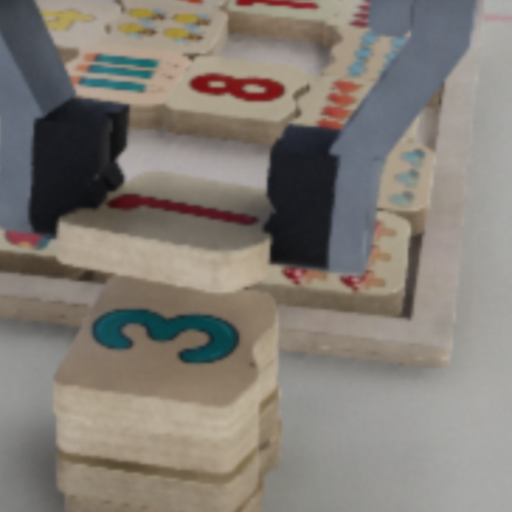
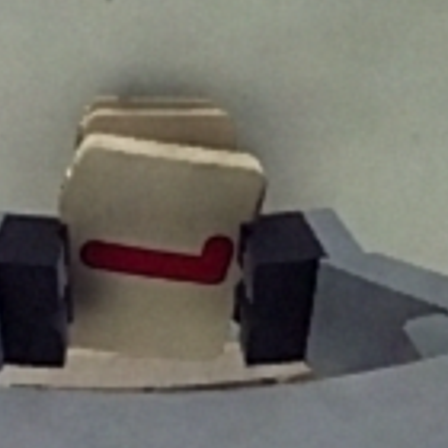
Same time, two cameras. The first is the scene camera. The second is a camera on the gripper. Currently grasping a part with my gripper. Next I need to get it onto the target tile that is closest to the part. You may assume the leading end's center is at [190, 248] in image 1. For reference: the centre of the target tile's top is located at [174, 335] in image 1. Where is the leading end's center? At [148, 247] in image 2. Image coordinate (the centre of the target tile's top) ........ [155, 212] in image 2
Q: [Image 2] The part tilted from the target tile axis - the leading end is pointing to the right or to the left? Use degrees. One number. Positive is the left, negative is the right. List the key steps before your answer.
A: Leading end at [148, 247]
10 mm back along its center line: [149, 282]
If it were straight, that would be at [149, 272]
The difference has a component of 1.6 px to the left
At about 7.39 px/mm, that's 1.6 / 7.39 = 0.2 mm
Its back end leans asin(0.2 / 10) = 1° that way, so its leading end points to the right
So: -1
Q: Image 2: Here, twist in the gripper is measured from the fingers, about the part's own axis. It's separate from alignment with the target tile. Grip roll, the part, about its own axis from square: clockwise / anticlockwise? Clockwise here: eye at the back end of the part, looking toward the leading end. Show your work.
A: Across its leading end, its midline runs from [56, 233] to [238, 257]
Square in the fingers, that would run from [55, 245] to [240, 245]
So it's rolled about 9° clockwise
So: clockwise
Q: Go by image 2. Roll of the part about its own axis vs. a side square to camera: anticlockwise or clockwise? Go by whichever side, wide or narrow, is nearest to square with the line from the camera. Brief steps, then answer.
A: Across its leading end, its midline runs from [56, 233] to [238, 257]
Square to the camera, that would run from [55, 247] to [240, 243]
So it's rolled about 11° clockwise
So: clockwise
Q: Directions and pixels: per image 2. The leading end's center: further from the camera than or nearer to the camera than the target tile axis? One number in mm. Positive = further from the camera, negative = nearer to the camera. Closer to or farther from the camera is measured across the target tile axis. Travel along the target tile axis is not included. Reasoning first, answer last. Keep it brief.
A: Image 2: leading end at [148, 247], target tile at [155, 212]
Image 1: leading end at [190, 248], target tile at [174, 335]
Let g be the gap along the axis, d the offset away from image 2's camera, and s the offset to the right in image 2
s ≈ -1.7 mm
In image 2 it looks 5.5 mm out along the axis: 0.29 g + 0.96 d + 0.03 s = 5.5
In image 1 it looks 12.8 mm out along the axis: 0.87 g + 0.49 d + 0.06 s = 12.8
Solving: g = 13.9 mm, d = 1.6 mm
So: 1.6
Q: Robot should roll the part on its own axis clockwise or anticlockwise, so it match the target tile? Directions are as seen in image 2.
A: anticlockwise
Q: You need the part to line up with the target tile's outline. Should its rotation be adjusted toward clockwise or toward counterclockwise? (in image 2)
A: It should be adjusted toward counterclockwise.
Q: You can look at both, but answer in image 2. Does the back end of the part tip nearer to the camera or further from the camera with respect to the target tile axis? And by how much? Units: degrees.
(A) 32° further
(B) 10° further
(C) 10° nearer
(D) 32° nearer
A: B
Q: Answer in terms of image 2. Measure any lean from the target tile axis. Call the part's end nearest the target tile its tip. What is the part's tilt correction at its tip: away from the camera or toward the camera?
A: The tip needs 10° away from the camera.
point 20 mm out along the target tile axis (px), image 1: [179, 213]
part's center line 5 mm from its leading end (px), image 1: [193, 214]
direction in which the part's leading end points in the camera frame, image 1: [-0.10, 0.94, 0.32]
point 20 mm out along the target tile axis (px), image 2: [160, 251]
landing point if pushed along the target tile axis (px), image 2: [146, 221]
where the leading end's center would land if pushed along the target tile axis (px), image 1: [187, 331]
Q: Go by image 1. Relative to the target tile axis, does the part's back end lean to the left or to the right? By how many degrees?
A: right, 2°
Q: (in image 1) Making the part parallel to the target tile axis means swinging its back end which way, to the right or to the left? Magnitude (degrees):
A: left, 2°
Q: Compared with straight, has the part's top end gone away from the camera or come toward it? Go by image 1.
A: Away
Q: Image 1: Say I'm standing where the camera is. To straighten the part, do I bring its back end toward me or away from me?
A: Toward
